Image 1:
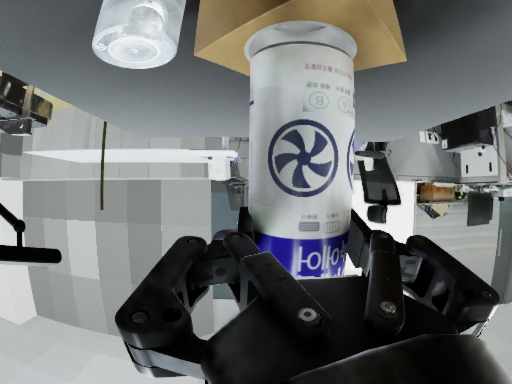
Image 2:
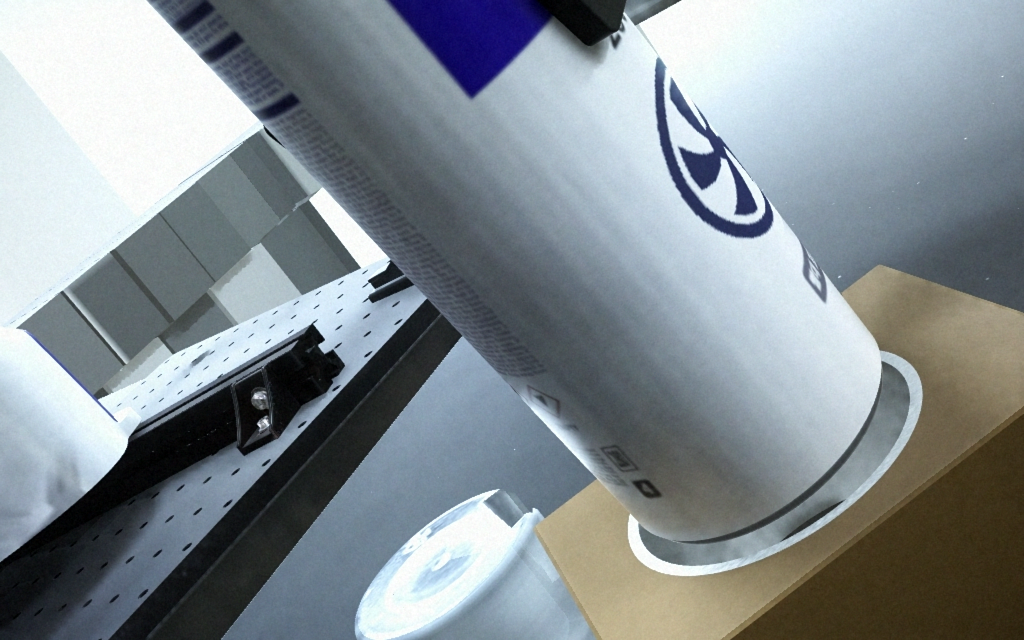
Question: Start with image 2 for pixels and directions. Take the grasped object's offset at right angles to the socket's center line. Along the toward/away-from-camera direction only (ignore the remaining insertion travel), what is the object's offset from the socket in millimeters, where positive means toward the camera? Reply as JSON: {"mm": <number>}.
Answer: {"mm": -0.8}

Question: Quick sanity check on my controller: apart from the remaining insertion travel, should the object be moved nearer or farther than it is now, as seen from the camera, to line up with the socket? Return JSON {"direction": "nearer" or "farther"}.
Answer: {"direction": "nearer"}

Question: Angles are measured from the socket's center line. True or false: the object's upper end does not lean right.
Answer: true

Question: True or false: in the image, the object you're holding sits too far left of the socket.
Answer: False

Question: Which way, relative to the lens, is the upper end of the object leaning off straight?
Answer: Toward the lens
